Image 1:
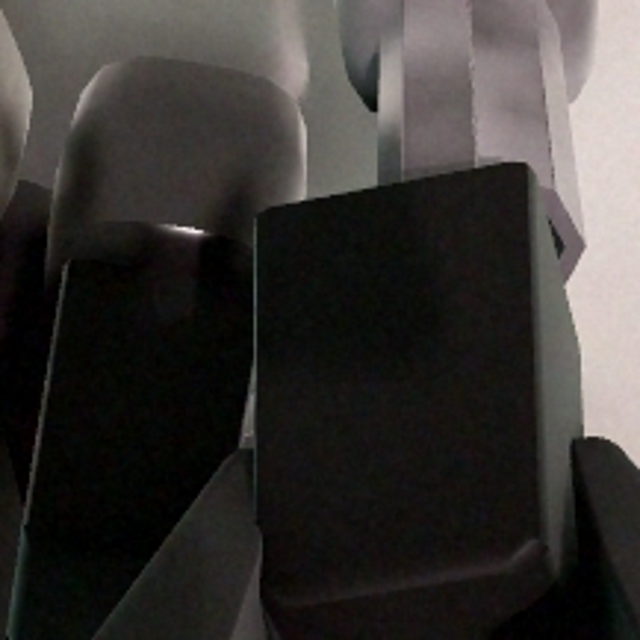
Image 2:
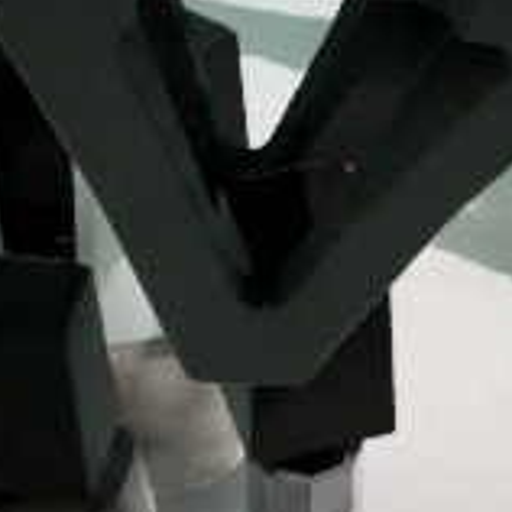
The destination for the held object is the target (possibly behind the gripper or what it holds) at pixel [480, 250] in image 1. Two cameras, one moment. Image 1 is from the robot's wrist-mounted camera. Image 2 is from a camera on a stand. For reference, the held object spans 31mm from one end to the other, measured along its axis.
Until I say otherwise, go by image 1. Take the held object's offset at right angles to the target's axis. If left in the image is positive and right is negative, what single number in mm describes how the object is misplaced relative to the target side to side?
+4 mm

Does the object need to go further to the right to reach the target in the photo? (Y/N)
Y

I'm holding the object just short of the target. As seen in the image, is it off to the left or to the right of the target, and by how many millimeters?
To the left, 4 mm

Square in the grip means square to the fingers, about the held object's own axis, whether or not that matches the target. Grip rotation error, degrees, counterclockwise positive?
+12°

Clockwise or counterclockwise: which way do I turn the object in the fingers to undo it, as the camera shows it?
clockwise

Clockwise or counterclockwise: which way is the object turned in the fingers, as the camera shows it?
counterclockwise
